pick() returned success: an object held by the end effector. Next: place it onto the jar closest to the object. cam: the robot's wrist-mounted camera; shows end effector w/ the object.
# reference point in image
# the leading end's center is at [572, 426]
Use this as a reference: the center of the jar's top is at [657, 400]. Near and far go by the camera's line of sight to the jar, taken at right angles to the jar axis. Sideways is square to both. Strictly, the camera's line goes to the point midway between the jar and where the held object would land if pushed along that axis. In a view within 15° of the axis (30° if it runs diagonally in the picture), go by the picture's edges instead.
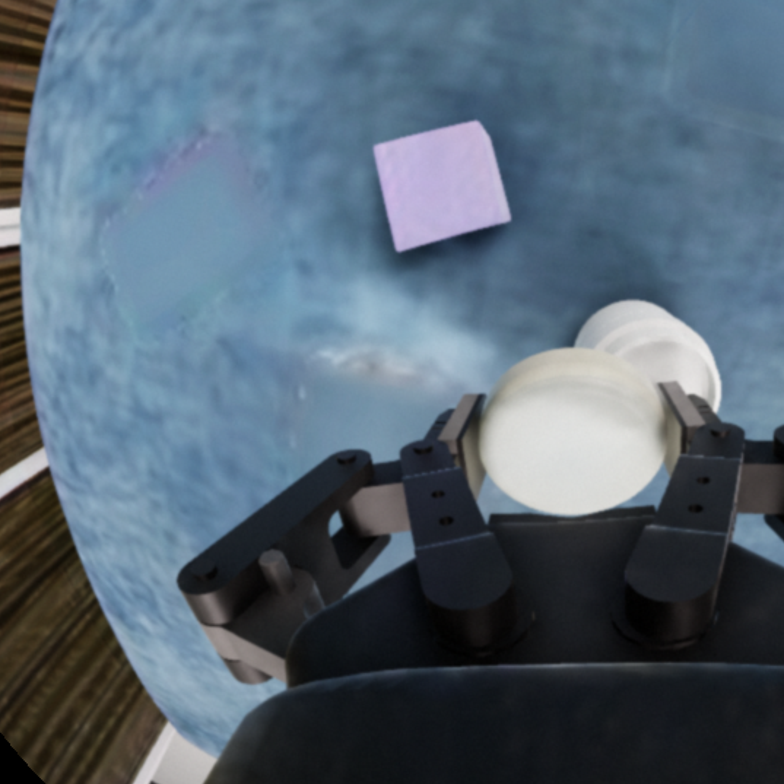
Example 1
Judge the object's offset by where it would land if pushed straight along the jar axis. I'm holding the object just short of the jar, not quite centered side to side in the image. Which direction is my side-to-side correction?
Rightward.

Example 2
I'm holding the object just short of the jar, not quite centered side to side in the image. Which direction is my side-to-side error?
Leftward.

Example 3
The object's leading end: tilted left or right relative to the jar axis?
right

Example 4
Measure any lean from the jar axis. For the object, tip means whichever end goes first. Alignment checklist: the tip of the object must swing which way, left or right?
left

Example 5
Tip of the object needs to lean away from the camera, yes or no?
Yes
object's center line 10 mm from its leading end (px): [573, 447]
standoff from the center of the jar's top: 7.7 mm
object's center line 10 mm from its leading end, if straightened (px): [574, 442]
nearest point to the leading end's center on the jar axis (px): [663, 410]
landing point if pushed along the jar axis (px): [570, 416]
